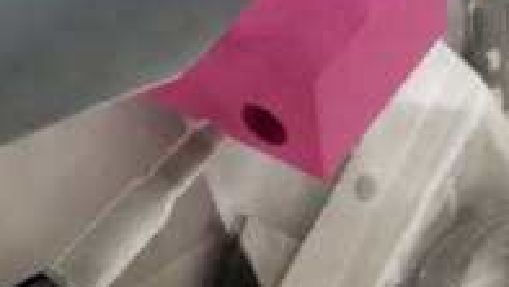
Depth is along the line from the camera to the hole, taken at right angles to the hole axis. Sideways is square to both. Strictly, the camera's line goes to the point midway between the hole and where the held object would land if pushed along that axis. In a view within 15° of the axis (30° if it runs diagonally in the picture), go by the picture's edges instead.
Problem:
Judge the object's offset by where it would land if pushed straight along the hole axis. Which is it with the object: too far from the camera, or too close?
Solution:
Too far from the camera, 8.8 mm.
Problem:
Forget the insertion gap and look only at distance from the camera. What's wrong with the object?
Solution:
Too far from the camera.
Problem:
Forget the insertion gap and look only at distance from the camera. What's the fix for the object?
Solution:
Move it toward the camera.
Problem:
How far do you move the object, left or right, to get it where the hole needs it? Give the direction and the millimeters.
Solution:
5.9 mm right
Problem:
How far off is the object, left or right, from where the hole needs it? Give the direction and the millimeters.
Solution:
5.9 mm left
